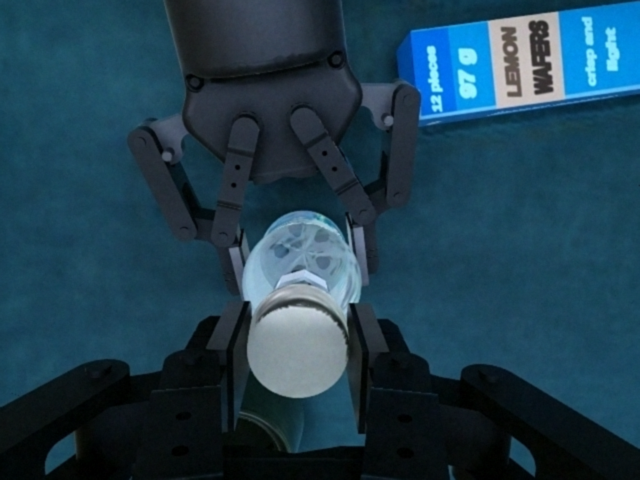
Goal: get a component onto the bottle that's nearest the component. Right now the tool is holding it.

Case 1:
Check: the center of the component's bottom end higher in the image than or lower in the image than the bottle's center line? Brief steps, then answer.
Leading end at (298, 327), bottle at (300, 308)
Gap along the axis ≈ 33.8 mm
Pushed straight on, it lands at (300, 302)
Its miss has a component of 6.5 px toward the top of the picture
Scale that way ≈ 2.49 px/mm
Offset = 6.5 / 2.49 = 2.6 mm
Final answer: higher
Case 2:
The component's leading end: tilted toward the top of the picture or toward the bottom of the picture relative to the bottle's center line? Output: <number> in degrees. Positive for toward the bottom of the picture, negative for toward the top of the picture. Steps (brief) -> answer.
Leading end at (298, 327)
10 mm back along its center line: (298, 339)
If it were straight, that would be at (298, 336)
The difference has a component of 3.1 px toward the bottom of the picture
At about 3.17 px/mm, that's 3.1 / 3.17 = 1.0 mm
Its tail end leans asin(1.0 / 10) = 6° that way, so its leading end points toward the top of the picture
Final answer: -6
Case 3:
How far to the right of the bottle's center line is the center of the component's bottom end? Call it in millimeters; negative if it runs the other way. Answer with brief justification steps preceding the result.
Leading end at (298, 327), bottle at (300, 308)
Gap along the axis ≈ 33.8 mm
Pushed straight on, it lands at (300, 302)
Its miss has a component of 0.3 px left
Scale that way ≈ 2.55 px/mm
Offset = 0.3 / 2.55 = 0.1 mm
Final answer: -0.1
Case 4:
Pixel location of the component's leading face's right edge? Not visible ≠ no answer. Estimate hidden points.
(344, 326)
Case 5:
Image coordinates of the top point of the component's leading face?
(298, 283)
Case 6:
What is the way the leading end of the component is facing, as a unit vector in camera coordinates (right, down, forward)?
[-0.03, -0.22, 0.98]
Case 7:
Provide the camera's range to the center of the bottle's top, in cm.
20.0 cm
